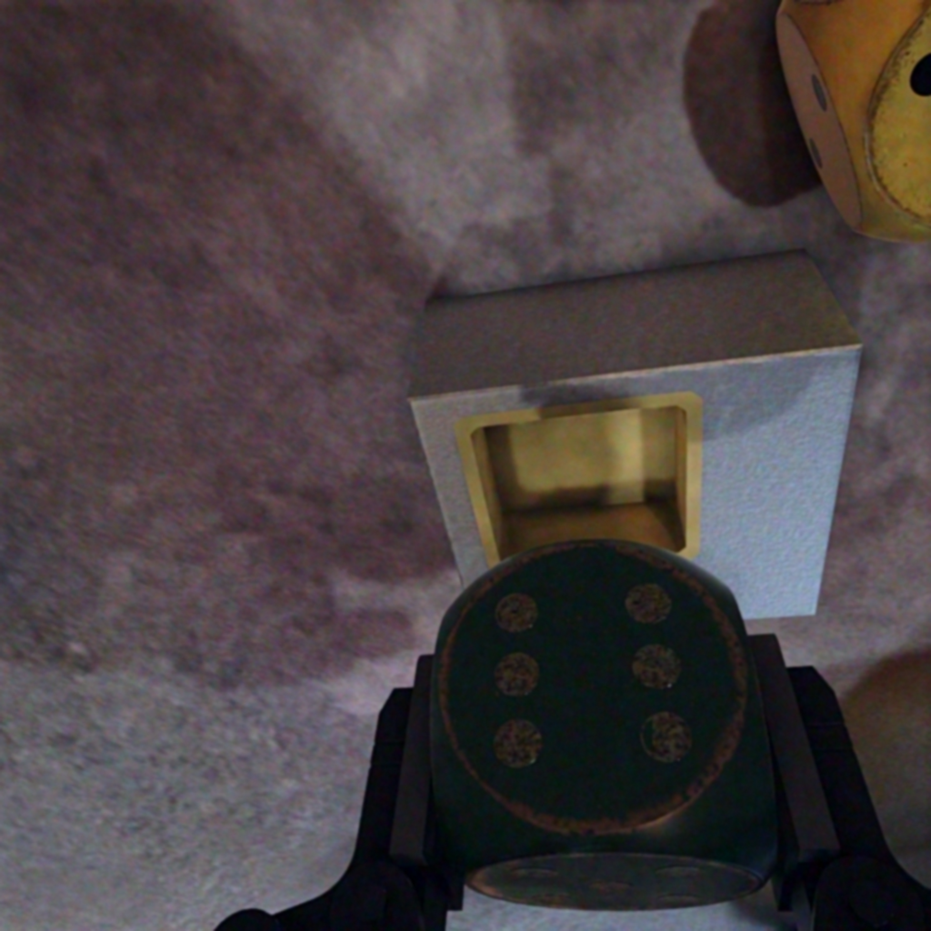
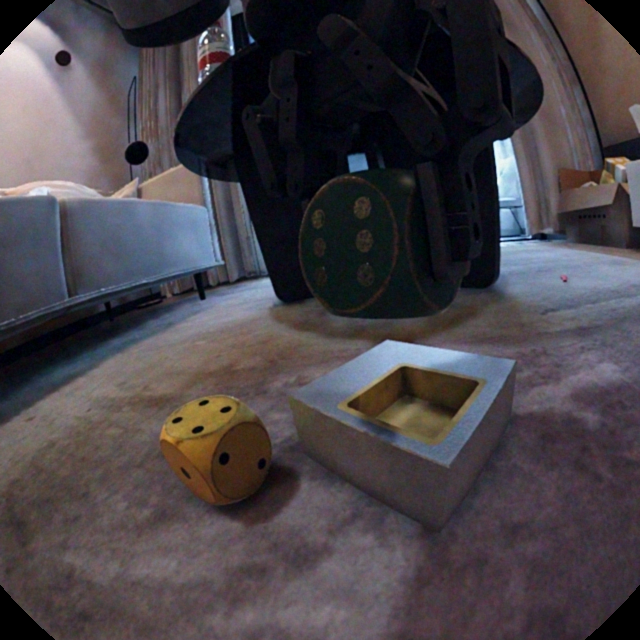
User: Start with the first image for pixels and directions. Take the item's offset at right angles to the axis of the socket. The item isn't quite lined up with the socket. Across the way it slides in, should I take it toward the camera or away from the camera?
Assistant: away
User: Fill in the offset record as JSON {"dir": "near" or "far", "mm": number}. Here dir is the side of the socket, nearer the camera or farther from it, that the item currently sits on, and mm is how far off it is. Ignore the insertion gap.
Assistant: {"dir": "near", "mm": 17.0}
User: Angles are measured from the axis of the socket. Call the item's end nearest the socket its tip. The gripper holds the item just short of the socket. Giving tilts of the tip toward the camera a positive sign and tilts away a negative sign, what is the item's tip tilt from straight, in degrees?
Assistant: +10°
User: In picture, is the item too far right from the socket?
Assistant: No
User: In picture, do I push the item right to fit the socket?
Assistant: Yes
